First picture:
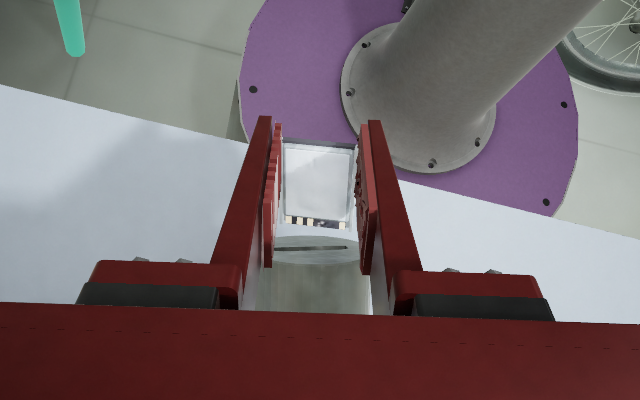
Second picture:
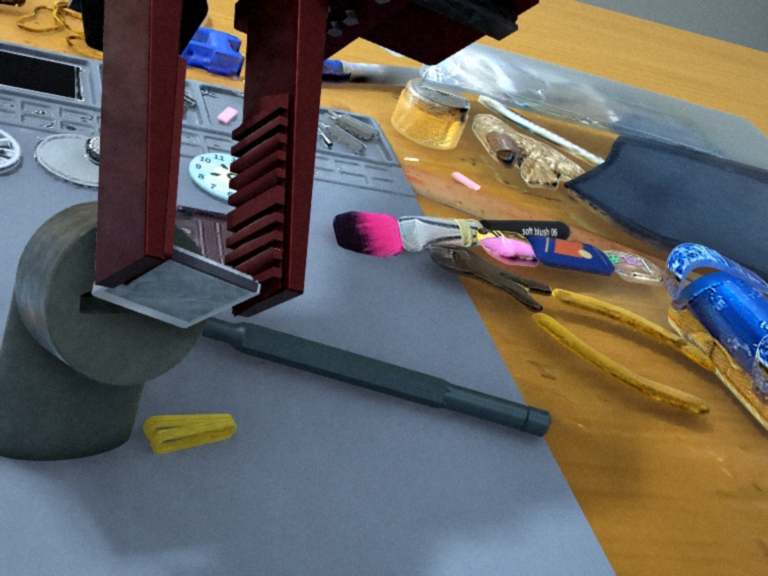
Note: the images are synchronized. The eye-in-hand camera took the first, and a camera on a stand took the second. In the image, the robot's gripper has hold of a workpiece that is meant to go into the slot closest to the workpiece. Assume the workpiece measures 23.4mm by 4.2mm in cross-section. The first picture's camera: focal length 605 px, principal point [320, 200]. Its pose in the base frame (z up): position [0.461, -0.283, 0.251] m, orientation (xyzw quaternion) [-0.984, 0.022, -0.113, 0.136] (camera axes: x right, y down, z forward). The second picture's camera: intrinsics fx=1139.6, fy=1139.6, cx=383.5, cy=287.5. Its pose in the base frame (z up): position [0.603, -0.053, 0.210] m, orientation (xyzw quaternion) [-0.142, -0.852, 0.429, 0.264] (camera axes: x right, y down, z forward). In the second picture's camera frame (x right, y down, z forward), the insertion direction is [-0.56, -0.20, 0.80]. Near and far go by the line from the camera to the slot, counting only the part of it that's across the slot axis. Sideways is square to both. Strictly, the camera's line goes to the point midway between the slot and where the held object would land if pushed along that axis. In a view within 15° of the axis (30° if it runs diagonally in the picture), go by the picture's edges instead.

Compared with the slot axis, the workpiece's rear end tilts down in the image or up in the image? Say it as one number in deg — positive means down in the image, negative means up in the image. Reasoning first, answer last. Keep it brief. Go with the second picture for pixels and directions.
Leading end at [140, 305]
30 mm back along its center line: [210, 268]
If it were straight, that would be at [199, 337]
The difference has a component of 65.5 px up in the image
At about 5.03 px/mm, that's 65.5 / 5.03 = 13.0 mm
Its rear end leans asin(13.0 / 30) = 26° that way, so its leading end points down in the image
Final answer: -26

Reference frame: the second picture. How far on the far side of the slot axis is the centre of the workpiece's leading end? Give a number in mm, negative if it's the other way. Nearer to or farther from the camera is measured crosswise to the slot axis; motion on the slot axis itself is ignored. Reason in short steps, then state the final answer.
The second picture: leading end at [140, 305], slot at [133, 301]
The first picture: leading end at [316, 225], slot at [310, 248]
Let g be the gap along the axis, d the offset away from the second picture's camera, and s the offset downward in the second picture
s ≈ 0.1 mm
In the second picture it looks 1.8 mm out along the axis: 0.43 g + 0.9 d = 1.8
In the first picture it looks 7.3 mm out along the axis: 0.97 g + 0.06 d + 0.23 s = 7.3
Solving: g = 7.6 mm, d = -1.6 mm
Final answer: -1.6

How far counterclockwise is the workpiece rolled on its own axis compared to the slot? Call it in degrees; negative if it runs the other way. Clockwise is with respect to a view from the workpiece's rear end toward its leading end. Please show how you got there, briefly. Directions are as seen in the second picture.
Across its leading end, its midline runs from [139, 312] to [141, 299]
Matched to the slot, that would run from [141, 312] to [139, 298]
So it's rolled about 21° clockwise
Final answer: -21

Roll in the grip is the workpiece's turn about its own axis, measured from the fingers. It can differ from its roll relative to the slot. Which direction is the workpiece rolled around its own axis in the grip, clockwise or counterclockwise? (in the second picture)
Clockwise
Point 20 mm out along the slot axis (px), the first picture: [312, 187]
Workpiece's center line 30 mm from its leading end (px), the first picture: [318, 145]
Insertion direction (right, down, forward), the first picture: [-0.03, 0.99, 0.16]
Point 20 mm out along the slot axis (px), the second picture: [169, 320]
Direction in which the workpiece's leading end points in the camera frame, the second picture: [-0.63, 0.26, 0.74]
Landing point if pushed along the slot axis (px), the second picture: [127, 298]
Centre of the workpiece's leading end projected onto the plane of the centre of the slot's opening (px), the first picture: [315, 248]

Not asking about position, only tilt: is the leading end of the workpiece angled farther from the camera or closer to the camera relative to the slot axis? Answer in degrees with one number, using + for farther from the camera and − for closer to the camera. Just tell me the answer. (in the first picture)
27

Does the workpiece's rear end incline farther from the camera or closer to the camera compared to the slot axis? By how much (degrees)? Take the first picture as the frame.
Closer, 27°

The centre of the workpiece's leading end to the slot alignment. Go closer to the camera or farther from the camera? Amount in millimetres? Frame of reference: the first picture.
Farther, 0.3 mm
